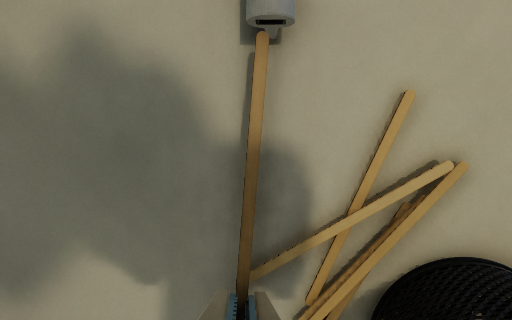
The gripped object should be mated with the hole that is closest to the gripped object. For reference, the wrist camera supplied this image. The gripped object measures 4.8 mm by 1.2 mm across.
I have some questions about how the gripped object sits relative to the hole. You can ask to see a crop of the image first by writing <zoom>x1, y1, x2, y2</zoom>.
<zoom>170, 10, 310, 150</zoom>
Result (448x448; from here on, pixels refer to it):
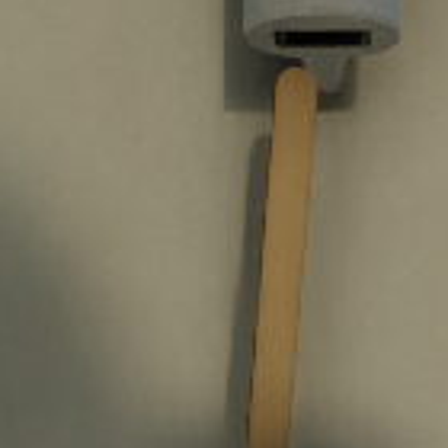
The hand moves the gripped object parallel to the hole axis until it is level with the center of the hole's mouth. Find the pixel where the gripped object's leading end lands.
x=298, y=40
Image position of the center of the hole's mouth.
x=322, y=38
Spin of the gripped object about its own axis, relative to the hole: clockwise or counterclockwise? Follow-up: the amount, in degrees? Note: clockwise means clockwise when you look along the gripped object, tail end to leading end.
Unclear from this view: somewhere between 22° clockwise and 13° counterclockwise. I'd look again from closer, or from another side.
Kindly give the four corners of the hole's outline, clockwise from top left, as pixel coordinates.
x=281, y=32, x=363, y=31, x=362, y=45, x=284, y=45
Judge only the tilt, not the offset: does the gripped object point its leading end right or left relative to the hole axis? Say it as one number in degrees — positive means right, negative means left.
4
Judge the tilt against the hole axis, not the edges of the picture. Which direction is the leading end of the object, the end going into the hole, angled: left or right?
right
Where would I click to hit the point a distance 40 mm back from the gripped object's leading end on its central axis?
x=268, y=430
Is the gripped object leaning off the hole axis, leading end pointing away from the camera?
yes
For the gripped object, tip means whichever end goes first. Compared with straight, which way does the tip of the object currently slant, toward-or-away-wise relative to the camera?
Away from the camera
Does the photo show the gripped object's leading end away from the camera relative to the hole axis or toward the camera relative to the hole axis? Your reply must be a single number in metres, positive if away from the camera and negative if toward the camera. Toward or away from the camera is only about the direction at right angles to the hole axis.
0.0006
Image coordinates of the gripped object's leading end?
x=297, y=69
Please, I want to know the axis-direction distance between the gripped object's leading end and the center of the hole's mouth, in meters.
0.0030 m
